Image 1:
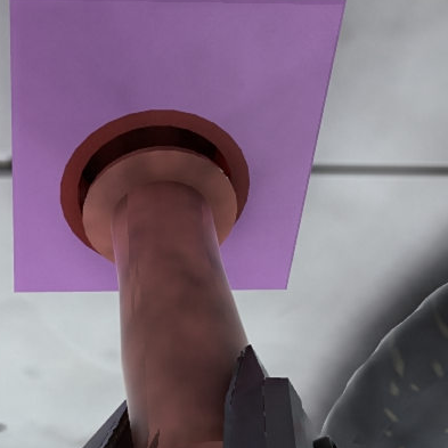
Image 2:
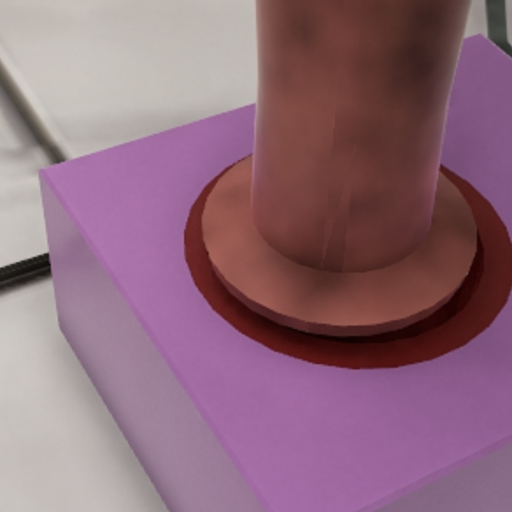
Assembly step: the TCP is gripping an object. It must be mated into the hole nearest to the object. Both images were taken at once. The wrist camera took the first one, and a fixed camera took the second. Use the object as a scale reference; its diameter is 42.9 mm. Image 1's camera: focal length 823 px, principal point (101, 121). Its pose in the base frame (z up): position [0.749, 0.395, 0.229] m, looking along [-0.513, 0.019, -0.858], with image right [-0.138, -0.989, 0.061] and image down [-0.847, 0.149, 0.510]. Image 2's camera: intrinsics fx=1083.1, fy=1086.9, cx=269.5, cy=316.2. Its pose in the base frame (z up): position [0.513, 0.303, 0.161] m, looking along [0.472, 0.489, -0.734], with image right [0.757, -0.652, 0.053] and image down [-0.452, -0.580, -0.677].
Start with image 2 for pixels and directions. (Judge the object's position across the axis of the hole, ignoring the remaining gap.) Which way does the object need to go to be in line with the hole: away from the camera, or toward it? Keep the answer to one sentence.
It needs to go away from the camera.

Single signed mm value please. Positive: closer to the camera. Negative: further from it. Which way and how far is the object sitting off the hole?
2.7

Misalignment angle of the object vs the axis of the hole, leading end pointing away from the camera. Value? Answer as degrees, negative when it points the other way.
0

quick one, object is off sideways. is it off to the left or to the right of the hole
to the left

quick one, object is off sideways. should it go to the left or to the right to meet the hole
to the right
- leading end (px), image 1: (158, 208)
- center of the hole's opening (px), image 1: (155, 192)
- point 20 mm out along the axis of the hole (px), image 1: (164, 236)
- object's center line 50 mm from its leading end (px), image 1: (182, 342)
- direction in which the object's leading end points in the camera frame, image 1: [-0.05, -0.53, 0.85]
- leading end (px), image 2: (338, 237)
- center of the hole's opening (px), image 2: (349, 241)
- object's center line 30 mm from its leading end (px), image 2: (353, 78)
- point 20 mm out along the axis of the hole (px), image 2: (363, 143)
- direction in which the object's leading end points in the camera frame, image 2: [-0.03, 0.67, 0.74]
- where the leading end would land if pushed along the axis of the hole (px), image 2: (336, 251)
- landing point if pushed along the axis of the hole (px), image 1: (157, 201)

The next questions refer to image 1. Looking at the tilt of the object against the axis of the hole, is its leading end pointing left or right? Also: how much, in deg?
right, 1°
